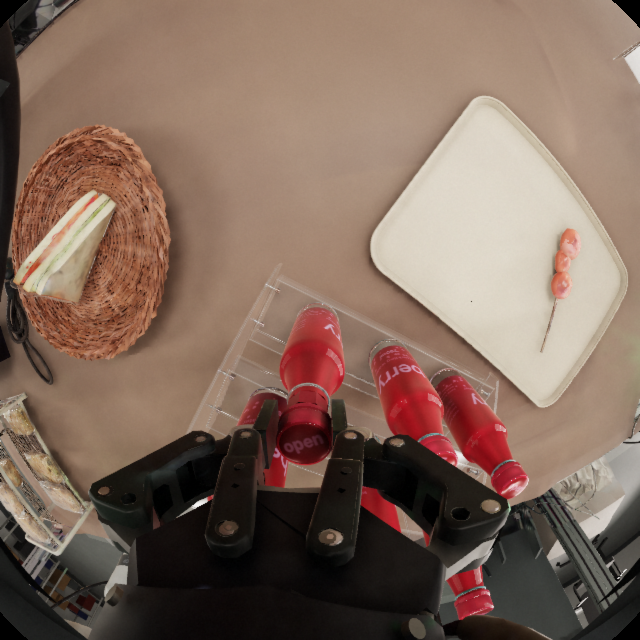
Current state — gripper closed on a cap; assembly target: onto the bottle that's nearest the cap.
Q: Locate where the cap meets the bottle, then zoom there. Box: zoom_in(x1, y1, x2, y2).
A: zoom_in(270, 370, 370, 470)
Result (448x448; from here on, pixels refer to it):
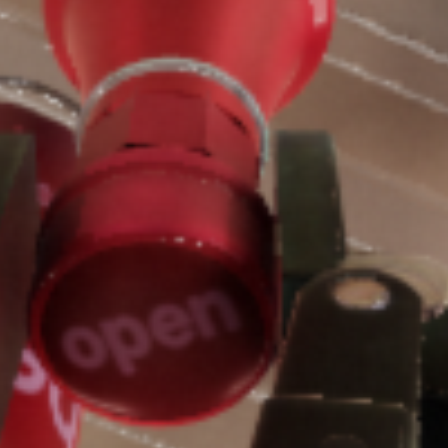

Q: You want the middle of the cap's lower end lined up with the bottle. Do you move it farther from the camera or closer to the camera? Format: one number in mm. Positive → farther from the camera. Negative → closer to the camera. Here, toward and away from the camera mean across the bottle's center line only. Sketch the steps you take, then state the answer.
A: Leading end at (159, 253), bottle at (162, 222)
Gap along the axis ≈ 5.7 mm
Pushed straight on, it lands at (162, 226)
Its miss has a component of 4.2 px farther from the camera
Scale that way ≈ 6.53 px/mm
Offset = 4.2 / 6.53 = 0.6 mm
Answer: -0.6

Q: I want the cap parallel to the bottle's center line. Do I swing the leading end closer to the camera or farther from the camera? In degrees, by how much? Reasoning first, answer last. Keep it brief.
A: If it were straight, the cap would be seen about 36° from end-on
It's seen about 32° from end-on
Its back end leans 36 - 32 = 4° closer to the camera, so its leading end points farther from the camera
Answer: closer, 4 deg

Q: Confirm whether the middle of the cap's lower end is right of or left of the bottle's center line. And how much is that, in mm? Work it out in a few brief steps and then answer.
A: Leading end at (159, 253), bottle at (162, 222)
Gap along the axis ≈ 5.7 mm
Pushed straight on, it lands at (162, 226)
Its miss has a component of 1.3 px right
Scale that way ≈ 8.14 px/mm
Offset = 1.3 / 8.14 = 0.2 mm
Answer: right, 0.2 mm

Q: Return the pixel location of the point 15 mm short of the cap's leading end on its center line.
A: (153, 323)

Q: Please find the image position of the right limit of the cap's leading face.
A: (281, 265)

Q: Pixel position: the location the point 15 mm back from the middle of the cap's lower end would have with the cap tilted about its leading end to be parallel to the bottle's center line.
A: (150, 331)

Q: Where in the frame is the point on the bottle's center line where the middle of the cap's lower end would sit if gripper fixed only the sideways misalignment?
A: (158, 248)

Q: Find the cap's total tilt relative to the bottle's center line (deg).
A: 5 deg
